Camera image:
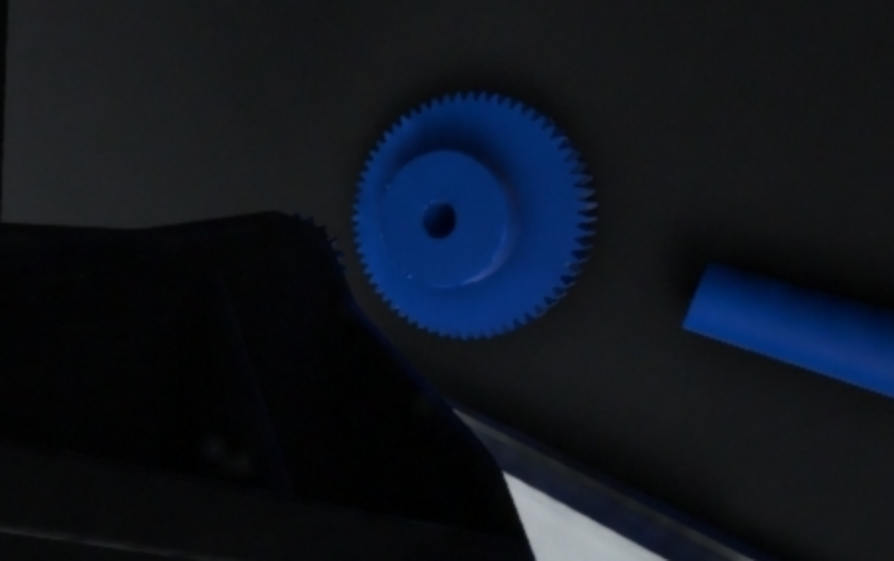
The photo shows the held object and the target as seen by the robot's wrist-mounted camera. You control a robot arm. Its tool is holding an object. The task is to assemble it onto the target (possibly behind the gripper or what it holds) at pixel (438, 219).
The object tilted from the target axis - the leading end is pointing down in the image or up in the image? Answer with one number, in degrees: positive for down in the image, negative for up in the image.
-13.5
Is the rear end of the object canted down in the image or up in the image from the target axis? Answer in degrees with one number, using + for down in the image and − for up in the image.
13.5
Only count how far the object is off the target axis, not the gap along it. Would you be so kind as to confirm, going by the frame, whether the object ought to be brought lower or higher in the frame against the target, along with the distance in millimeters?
Higher, 7.3 mm
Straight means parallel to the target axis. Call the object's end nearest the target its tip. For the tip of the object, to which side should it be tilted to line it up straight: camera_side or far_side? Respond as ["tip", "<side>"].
["tip", "camera_side"]
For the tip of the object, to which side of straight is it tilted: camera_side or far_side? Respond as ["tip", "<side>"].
["tip", "far_side"]
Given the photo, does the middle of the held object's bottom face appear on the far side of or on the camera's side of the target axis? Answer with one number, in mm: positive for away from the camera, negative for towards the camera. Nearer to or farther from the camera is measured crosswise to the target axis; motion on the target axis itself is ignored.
17.9
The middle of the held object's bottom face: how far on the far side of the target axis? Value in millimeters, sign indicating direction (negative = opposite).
17.9
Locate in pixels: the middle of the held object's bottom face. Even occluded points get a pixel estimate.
x=300, y=263
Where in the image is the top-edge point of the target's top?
x=432, y=149
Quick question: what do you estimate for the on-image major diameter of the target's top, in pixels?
139
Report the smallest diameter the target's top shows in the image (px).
128
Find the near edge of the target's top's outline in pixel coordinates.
x=507, y=211
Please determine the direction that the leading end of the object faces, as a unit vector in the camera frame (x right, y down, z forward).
[0.47, -0.32, 0.82]
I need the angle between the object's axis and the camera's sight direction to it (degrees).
34.7
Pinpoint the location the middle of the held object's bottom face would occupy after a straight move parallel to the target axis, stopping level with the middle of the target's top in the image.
x=377, y=253
